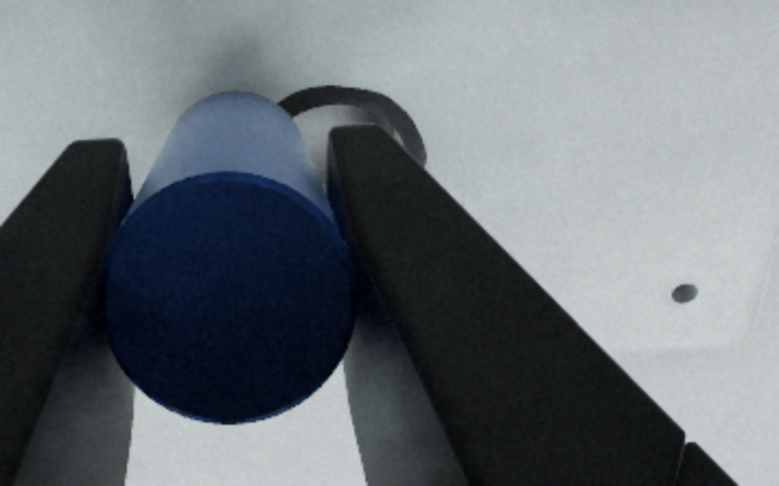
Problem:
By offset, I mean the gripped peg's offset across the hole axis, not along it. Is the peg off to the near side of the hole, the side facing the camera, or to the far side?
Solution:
near
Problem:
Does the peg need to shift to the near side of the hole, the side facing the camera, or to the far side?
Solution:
far
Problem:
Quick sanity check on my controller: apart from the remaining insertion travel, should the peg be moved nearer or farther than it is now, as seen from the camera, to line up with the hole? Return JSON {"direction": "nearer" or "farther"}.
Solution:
{"direction": "farther"}
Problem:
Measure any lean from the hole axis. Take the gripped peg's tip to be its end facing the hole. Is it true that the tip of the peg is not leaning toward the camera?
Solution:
Yes
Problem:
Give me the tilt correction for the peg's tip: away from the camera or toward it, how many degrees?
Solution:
Toward the camera, 25°
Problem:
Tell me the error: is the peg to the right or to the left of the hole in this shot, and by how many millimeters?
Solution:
To the left, 11.3 millimeters
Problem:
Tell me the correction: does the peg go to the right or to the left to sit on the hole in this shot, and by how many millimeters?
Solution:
To the right, 11.3 millimeters
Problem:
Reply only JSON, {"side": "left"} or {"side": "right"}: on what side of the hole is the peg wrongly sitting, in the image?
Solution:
{"side": "left"}
